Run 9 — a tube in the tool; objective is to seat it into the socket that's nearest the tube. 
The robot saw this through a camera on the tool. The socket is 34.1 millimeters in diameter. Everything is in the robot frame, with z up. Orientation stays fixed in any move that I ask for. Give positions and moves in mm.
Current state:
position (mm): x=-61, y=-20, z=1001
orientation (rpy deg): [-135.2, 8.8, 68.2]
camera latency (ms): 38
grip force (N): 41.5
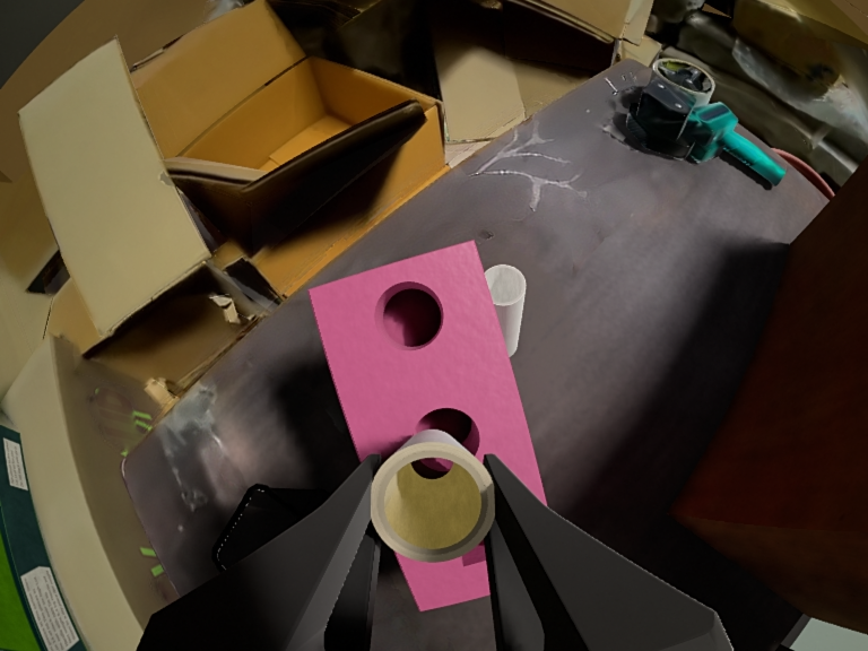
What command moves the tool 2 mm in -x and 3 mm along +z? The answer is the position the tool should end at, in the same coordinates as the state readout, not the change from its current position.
x=-63, y=-20, z=1004
